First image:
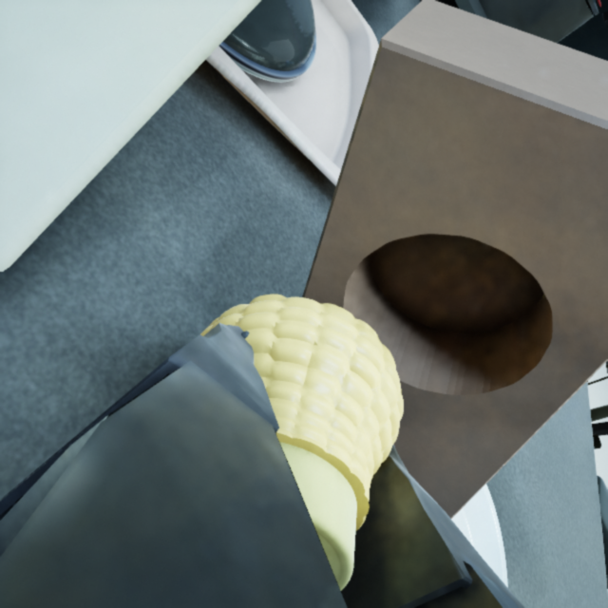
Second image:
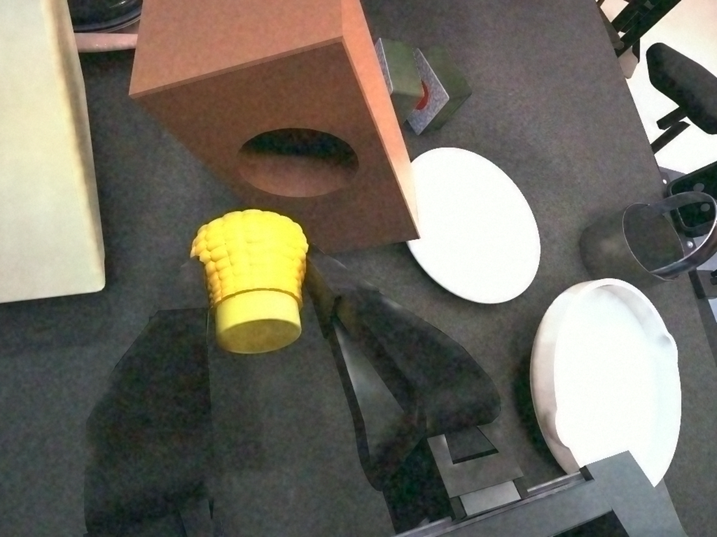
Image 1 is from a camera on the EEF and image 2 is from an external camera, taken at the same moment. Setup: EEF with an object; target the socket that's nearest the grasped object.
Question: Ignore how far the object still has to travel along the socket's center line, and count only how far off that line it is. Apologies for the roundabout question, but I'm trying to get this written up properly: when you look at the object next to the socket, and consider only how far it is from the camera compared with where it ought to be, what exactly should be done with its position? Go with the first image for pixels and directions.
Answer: Move it closer to the camera
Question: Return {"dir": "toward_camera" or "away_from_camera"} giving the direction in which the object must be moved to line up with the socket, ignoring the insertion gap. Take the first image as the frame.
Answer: {"dir": "toward_camera"}
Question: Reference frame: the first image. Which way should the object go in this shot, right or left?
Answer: It should go right.
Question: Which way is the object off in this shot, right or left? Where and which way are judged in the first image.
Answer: It's off to the left.
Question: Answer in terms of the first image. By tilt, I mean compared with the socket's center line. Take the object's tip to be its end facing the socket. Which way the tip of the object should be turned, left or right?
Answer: It should be turned to the right.
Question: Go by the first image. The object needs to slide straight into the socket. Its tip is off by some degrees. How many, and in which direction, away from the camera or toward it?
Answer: 7 degrees, away from the camera.
